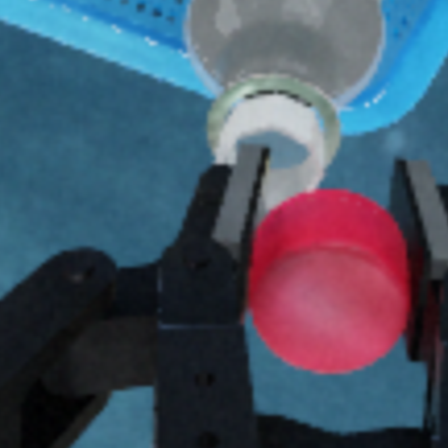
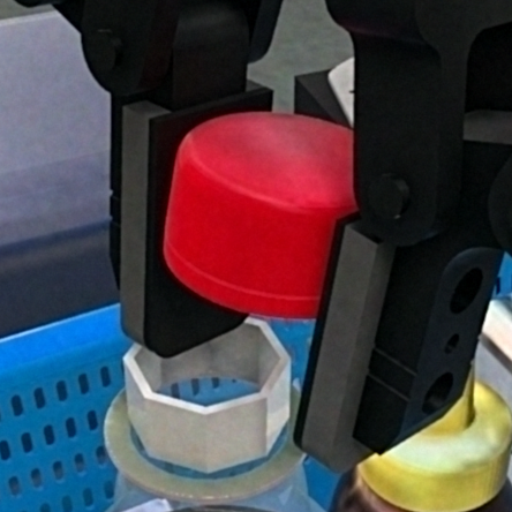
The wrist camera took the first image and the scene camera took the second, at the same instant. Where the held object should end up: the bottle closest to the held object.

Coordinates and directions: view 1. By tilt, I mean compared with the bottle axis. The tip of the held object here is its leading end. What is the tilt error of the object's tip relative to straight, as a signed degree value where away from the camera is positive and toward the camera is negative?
+9.5°
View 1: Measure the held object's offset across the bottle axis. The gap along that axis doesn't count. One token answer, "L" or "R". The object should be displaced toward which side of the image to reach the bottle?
L
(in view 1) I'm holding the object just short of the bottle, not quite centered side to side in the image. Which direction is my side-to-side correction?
Leftward.
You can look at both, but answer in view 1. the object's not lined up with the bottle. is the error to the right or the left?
to the right
